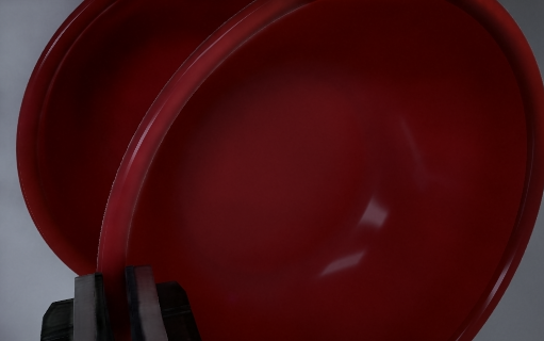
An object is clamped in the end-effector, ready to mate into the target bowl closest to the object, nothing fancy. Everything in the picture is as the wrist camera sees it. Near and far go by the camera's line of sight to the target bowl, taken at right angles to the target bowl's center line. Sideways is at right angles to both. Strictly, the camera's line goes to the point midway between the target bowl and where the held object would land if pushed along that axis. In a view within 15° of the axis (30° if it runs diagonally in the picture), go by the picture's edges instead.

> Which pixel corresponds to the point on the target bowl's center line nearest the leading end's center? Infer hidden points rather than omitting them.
(251, 179)

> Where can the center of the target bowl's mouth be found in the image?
(224, 150)

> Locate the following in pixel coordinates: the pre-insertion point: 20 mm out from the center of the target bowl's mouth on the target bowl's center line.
(241, 169)

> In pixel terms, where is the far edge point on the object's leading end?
(338, 237)

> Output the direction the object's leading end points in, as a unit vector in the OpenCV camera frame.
[-0.47, -0.33, 0.82]

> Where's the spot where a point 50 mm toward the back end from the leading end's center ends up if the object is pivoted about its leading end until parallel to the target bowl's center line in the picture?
(346, 240)

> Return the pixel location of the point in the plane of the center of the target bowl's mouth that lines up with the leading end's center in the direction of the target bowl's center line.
(250, 148)

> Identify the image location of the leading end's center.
(280, 176)

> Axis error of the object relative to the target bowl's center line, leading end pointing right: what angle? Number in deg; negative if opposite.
-5

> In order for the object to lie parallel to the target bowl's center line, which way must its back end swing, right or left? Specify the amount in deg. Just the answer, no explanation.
Left, 5°

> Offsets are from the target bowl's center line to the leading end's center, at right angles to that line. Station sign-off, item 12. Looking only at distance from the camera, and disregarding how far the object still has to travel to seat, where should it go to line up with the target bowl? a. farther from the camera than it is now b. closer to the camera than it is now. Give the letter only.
b

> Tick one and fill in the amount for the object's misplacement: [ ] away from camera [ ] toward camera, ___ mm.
Away from camera, 9 mm
